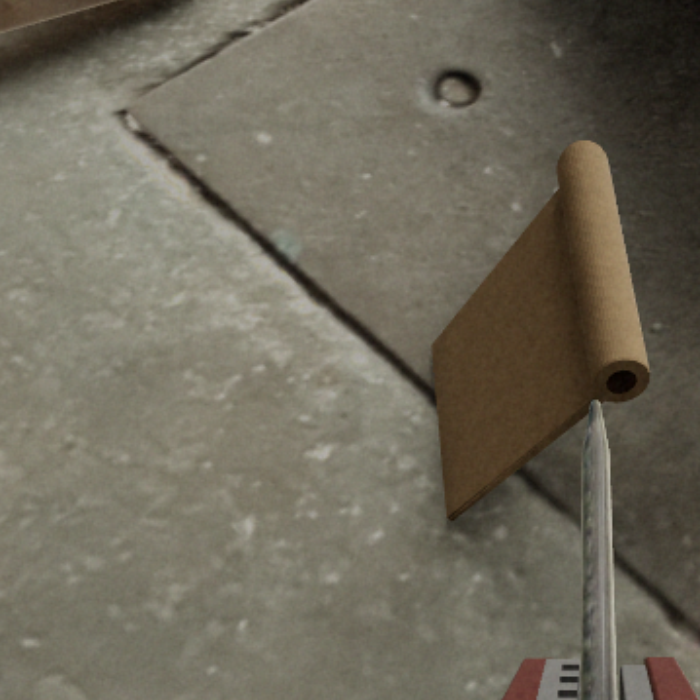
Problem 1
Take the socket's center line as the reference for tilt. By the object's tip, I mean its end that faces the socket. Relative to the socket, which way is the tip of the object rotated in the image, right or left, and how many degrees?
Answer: Right, 5 degrees
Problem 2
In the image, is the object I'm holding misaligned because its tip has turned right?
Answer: Yes
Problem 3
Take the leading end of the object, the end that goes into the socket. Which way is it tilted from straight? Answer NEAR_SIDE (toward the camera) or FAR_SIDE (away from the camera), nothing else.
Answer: FAR_SIDE
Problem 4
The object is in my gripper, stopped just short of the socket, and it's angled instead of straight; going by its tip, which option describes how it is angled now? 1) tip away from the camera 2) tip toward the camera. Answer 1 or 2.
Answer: 1
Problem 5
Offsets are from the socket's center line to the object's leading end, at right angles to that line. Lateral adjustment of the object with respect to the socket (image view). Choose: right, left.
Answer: Right
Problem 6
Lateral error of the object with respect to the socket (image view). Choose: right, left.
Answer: Left
